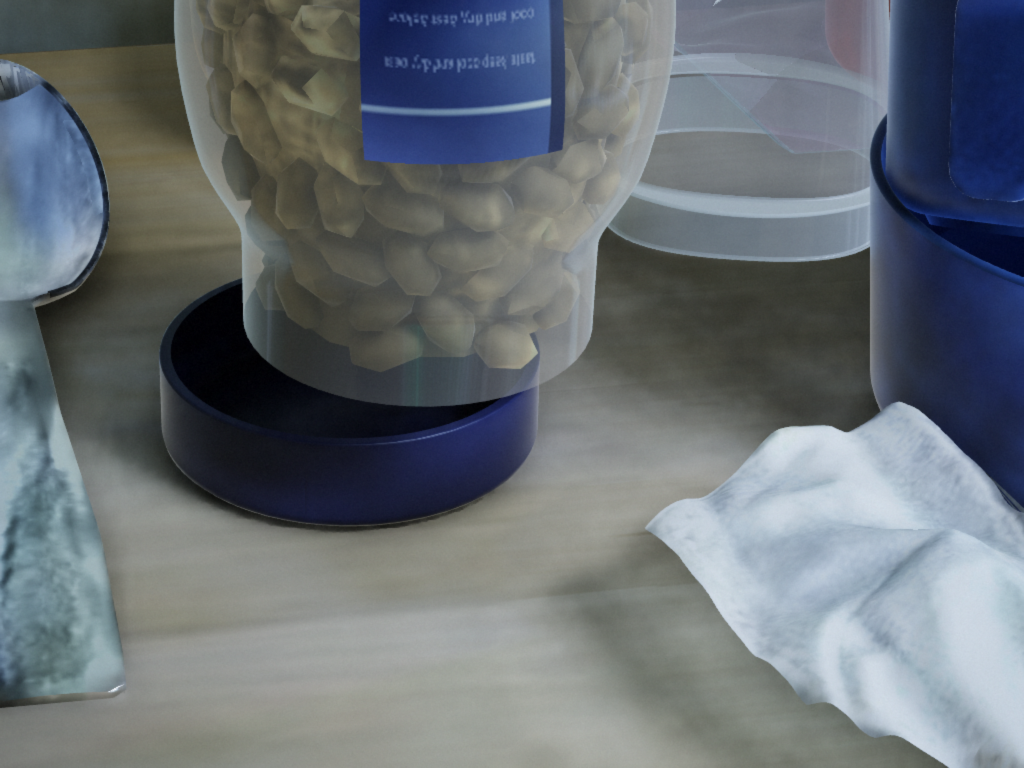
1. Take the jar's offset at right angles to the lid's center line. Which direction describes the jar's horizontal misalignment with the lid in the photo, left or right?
Right
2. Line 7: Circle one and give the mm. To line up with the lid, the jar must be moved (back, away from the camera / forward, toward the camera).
Forward, toward the camera, 6 mm
